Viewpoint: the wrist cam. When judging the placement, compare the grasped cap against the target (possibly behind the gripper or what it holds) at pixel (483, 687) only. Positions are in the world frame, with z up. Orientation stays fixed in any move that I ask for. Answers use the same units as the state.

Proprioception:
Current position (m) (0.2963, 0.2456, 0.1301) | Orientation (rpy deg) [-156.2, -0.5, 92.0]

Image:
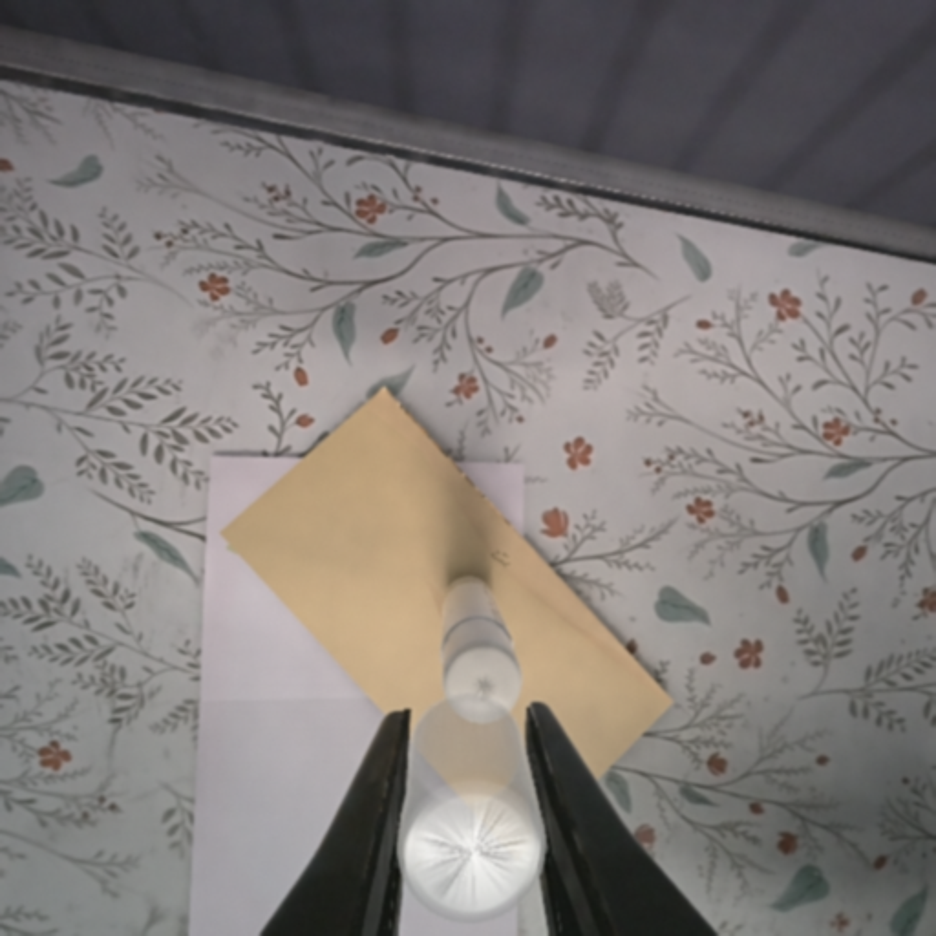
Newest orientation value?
[-156.2, -0.5, 92.0]
